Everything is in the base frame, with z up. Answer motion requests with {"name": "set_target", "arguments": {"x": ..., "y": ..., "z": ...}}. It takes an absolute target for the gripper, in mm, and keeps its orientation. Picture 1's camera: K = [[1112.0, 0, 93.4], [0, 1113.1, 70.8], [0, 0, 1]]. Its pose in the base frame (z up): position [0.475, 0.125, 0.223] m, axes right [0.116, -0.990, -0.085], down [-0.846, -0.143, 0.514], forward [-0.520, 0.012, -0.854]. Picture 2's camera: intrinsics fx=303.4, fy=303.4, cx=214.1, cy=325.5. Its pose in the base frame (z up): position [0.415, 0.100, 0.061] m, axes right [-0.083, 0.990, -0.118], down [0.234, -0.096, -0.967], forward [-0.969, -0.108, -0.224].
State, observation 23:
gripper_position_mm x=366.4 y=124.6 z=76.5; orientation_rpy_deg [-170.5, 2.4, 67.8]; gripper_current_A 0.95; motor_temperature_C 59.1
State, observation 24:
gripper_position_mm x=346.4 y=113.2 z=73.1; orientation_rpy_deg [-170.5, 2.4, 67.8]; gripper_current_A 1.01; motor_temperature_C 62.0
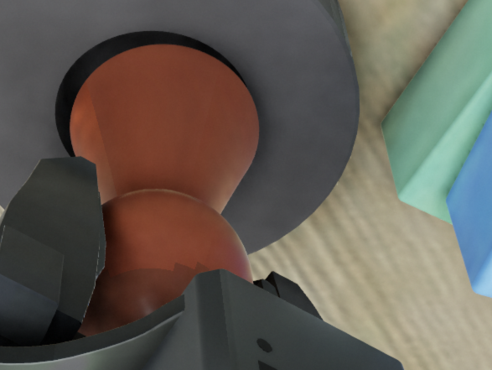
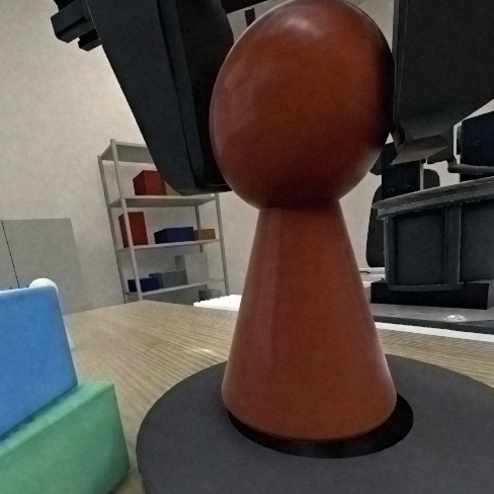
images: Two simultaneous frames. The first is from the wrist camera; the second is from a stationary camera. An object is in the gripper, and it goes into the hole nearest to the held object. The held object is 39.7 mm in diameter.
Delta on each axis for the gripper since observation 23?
x=-20.0 y=-11.4 z=-3.4
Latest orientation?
[-170.5, 2.4, 67.8]
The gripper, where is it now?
x=346.4 y=113.2 z=73.1
